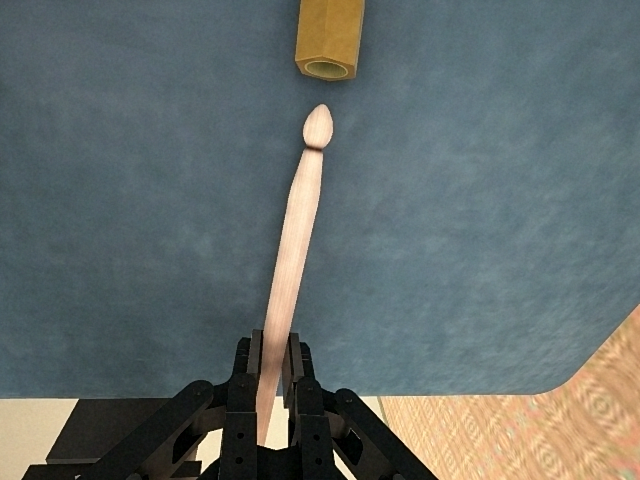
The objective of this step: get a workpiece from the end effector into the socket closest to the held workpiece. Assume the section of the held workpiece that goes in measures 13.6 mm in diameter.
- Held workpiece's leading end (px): [323, 104]
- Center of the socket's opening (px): [326, 70]
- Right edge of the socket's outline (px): [346, 72]
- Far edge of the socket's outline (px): [325, 76]
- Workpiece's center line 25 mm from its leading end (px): [312, 159]
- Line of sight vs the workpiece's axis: 86°
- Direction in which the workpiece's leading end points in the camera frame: [0.21, -0.92, -0.33]
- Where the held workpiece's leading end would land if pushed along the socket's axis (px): [328, 63]
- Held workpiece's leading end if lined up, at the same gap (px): [321, 108]
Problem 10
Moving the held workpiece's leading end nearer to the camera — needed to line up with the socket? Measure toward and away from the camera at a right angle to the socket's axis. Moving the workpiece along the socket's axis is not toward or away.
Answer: No
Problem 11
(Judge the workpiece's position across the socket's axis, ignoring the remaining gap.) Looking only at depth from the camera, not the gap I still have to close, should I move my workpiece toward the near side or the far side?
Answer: Toward the far side.
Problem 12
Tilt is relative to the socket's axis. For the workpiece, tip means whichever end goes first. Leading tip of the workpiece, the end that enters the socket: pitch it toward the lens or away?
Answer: Away
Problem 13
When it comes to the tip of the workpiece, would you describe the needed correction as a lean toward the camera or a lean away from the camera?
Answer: Away
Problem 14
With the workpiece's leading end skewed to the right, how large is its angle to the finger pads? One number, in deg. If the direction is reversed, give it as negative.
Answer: 0
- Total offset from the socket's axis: 8 mm
